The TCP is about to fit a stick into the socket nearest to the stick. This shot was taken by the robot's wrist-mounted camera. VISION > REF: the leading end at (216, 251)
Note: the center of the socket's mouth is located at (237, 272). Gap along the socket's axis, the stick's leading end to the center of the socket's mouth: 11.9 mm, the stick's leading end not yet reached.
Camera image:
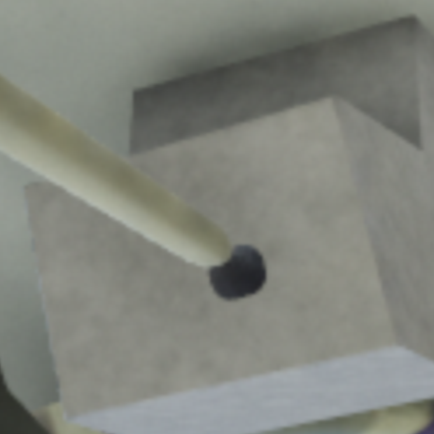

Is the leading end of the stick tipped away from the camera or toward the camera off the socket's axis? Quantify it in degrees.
Away, 1°

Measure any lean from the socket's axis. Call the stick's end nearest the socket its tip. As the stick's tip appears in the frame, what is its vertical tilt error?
Tip tilted down

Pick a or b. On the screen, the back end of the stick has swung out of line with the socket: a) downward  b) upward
b

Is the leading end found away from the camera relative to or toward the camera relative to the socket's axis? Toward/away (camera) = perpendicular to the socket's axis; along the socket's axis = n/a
Toward

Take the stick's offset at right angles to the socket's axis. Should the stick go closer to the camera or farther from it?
Farther

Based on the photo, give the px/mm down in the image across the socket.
9.9

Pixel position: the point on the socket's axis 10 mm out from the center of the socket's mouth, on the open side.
(194, 252)

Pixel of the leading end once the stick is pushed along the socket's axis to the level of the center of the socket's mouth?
(266, 274)
